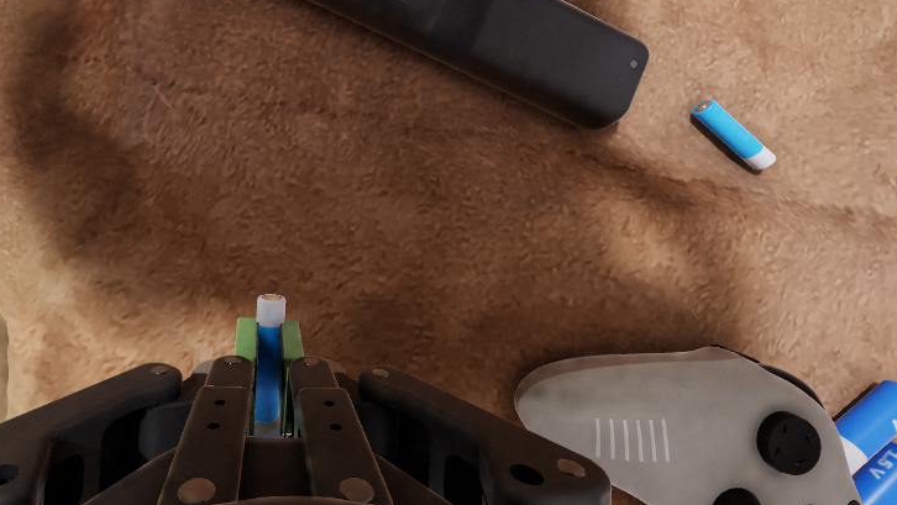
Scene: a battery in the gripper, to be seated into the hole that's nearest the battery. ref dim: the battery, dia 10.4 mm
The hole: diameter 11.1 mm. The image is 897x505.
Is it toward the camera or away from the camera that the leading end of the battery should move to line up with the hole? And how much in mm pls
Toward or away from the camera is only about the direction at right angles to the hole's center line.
toward, 3.1 mm
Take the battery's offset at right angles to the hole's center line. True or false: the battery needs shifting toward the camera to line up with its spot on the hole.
True
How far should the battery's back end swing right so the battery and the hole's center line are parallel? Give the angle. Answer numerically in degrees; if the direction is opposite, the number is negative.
1
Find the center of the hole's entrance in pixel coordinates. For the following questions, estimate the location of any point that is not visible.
(264, 426)
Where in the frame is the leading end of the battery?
(264, 418)
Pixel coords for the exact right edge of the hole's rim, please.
(279, 427)
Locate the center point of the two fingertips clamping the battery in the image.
(268, 348)
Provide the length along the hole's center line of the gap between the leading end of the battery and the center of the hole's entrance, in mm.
1.0 mm
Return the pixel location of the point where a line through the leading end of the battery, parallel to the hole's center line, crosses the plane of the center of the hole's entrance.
(264, 421)
